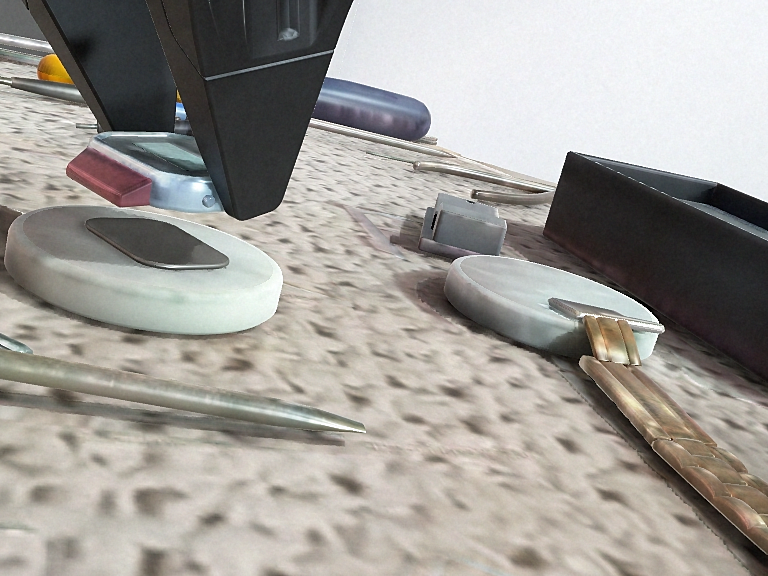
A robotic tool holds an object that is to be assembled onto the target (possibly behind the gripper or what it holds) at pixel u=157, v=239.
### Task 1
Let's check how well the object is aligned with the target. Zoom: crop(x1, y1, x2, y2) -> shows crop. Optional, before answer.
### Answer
crop(30, 40, 380, 390)
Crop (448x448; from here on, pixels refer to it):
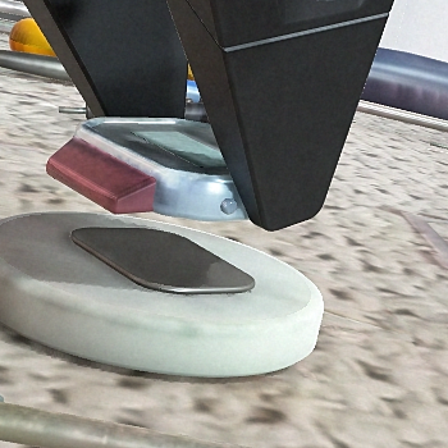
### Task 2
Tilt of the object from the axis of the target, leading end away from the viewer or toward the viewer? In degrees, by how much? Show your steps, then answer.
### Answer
If it were straight, the object would be seen about 77° from end-on
It's seen about 75° from end-on
Its top leans 77 - 75 = 2° toward the viewer, so its leading end points away from the viewer
Answer: Away, 2 deg
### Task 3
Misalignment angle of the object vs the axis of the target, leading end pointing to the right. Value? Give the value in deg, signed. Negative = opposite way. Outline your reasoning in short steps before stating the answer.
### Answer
Leading end at [186, 190]
10 mm back along its center line: [193, 129]
If it were straight, that would be at [198, 129]
The difference has a component of 4.0 px to the left
At about 6.54 px/mm, that's 4.0 / 6.54 = 0.6 mm
Its top leans asin(0.6 / 10) = 3° that way, so its leading end points to the right
Answer: 3
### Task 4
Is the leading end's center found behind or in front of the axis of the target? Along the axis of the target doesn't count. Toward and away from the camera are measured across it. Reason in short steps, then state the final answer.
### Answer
Leading end at [186, 190], target at [163, 255]
Gap along the axis ≈ 12.3 mm
Pushed straight on, it lands at [171, 263]
Its miss has a component of 5.6 px toward the viewer
Scale that way ≈ 1.71 px/mm
Offset = 5.6 / 1.71 = 3.3 mm
Answer: In front
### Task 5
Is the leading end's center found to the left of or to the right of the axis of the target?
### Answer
Right
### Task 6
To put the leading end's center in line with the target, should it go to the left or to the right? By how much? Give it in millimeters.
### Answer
Left, 1.5 mm
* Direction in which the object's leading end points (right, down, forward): [-0.19, 0.93, 0.33]
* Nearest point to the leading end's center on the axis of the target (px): [177, 184]
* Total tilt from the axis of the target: 4 deg
